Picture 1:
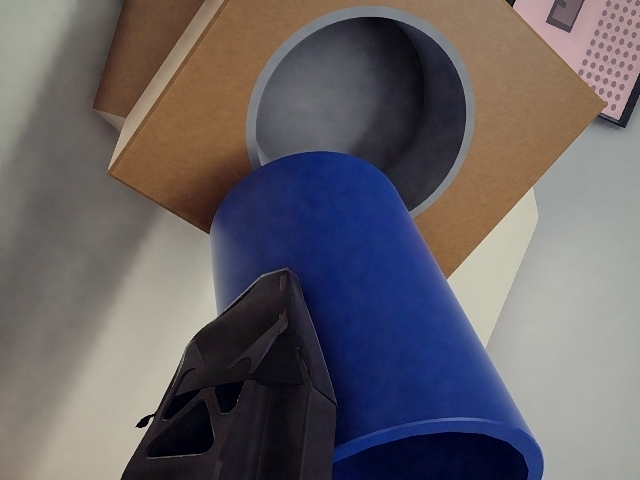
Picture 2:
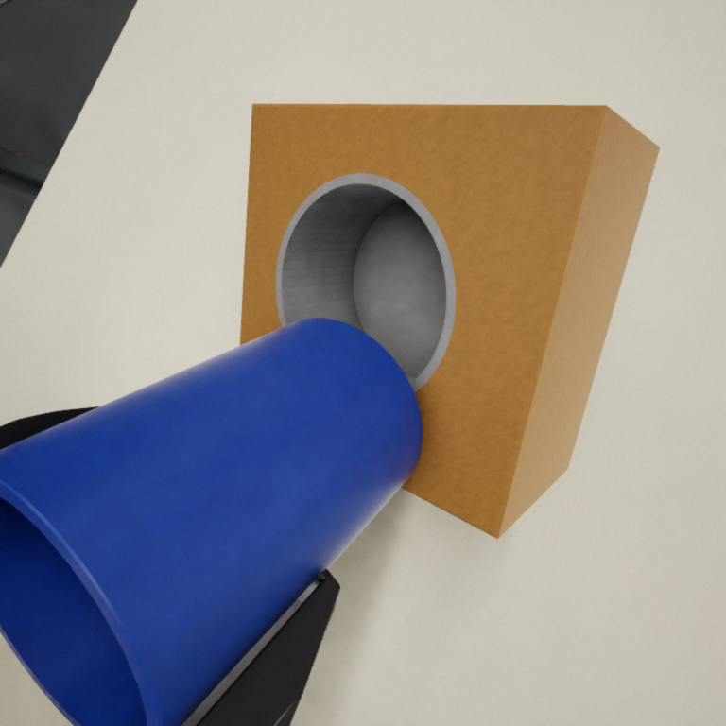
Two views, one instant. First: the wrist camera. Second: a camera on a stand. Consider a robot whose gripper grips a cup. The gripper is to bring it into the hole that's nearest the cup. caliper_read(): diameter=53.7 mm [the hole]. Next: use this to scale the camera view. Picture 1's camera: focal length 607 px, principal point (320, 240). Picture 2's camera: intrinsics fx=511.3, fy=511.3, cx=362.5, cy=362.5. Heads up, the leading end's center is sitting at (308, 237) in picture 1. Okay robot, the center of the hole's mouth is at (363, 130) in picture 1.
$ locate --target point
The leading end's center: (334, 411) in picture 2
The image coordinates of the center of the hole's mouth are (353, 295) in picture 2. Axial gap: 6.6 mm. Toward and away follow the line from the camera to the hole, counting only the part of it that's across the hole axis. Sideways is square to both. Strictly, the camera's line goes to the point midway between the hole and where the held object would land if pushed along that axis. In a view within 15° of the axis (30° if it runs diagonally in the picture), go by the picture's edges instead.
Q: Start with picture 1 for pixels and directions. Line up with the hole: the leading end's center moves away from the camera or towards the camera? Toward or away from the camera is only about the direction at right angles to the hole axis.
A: Towards

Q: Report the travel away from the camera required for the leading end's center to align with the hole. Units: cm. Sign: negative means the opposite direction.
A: -1.52

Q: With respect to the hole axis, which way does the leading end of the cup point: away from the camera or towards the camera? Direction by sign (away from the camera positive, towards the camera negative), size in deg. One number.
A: -11

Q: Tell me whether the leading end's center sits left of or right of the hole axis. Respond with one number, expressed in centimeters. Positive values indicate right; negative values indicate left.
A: -2.50

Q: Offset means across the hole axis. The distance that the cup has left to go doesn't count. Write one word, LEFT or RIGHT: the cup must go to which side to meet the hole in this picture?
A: RIGHT

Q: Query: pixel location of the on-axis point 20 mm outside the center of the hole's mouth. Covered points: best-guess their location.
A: (385, 157)

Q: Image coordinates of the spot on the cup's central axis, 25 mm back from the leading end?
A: (330, 305)

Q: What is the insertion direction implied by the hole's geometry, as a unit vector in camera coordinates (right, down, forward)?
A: [-0.18, -0.45, 0.88]

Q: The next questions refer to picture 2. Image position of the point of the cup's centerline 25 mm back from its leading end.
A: (270, 458)

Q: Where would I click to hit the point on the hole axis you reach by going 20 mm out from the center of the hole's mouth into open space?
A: (295, 302)

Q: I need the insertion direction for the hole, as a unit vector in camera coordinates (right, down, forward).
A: [0.63, -0.17, 0.76]

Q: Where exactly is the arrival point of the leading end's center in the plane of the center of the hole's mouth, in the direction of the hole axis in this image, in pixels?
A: (351, 405)

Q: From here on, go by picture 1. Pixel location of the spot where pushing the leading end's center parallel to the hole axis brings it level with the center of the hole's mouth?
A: (304, 226)

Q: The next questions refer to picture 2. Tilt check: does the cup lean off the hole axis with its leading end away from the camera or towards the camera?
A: Away

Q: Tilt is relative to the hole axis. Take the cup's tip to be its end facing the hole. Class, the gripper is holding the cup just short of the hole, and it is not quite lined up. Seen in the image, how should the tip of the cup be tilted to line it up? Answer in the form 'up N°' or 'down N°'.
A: down 11°

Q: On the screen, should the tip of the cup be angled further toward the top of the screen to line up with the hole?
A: No
